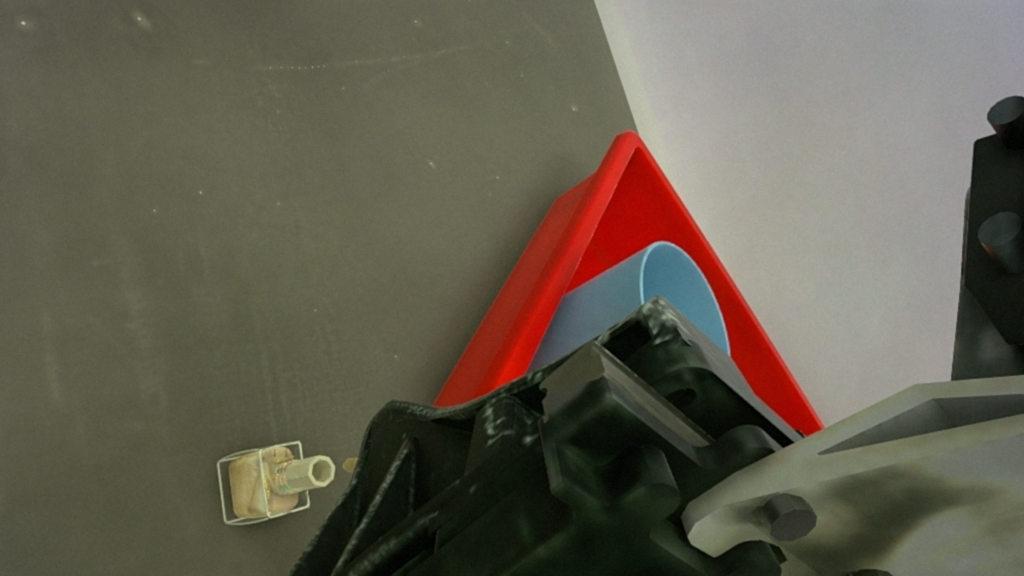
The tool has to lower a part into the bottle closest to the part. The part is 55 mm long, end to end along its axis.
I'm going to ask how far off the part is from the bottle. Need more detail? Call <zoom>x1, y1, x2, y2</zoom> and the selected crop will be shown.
<zoom>280, 420, 380, 520</zoom>
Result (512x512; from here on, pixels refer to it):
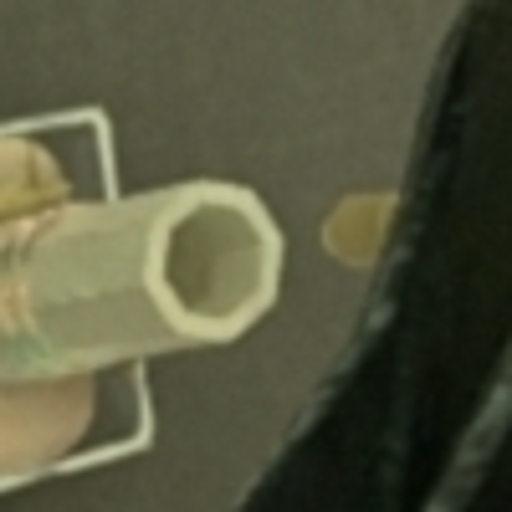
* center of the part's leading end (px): [335, 236]
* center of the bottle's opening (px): [214, 260]
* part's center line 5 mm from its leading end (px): [370, 228]
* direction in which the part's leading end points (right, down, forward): [-0.65, 0.30, 0.70]

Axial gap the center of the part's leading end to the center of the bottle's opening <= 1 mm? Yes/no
no
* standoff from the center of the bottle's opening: 18 mm
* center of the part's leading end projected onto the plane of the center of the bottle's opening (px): [189, 266]
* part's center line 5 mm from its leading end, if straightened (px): [378, 227]

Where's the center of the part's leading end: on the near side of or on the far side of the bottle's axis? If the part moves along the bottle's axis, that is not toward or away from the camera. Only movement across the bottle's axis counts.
near side

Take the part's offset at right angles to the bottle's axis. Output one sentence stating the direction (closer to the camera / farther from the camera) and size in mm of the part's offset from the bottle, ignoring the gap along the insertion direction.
The part is 2 mm closer to the camera.

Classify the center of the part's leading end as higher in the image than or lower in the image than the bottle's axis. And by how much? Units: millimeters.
0 mm
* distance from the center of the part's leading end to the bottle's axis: 2 mm
